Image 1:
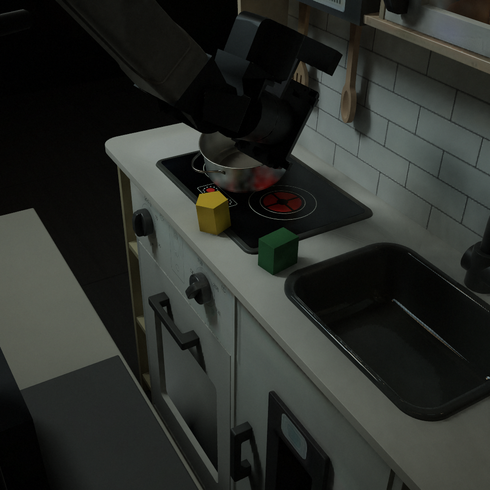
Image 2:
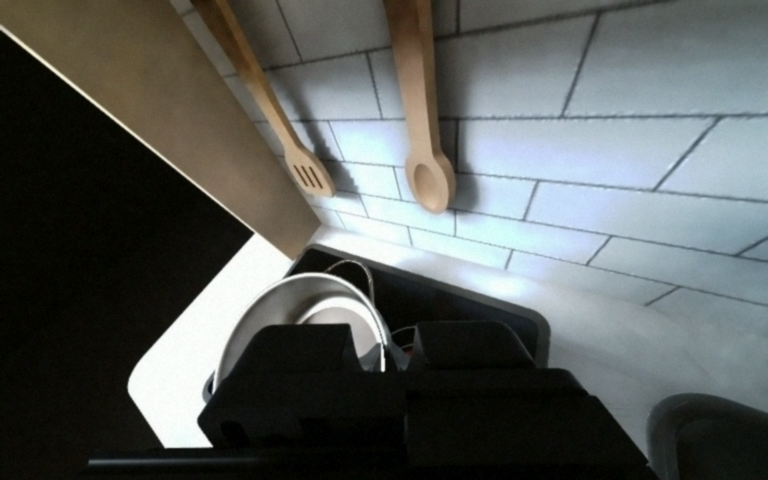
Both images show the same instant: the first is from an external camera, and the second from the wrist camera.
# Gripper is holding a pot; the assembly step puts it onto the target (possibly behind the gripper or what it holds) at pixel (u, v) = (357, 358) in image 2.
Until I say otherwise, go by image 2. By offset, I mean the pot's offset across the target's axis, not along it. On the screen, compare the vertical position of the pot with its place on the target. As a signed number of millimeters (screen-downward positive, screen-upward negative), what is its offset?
+8.2 mm
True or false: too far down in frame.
True
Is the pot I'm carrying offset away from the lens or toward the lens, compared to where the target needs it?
It's offset away from the lens.
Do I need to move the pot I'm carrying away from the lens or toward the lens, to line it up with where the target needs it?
I need to move it toward the lens.
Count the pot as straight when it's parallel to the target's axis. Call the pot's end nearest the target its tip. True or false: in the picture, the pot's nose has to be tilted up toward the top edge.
False
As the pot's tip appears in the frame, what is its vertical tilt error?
Tip tilted up
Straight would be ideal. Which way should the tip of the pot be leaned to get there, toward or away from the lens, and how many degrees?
Toward the lens, 7°
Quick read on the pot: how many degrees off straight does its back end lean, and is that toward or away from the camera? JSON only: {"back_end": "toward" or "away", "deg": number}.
{"back_end": "toward", "deg": 7}
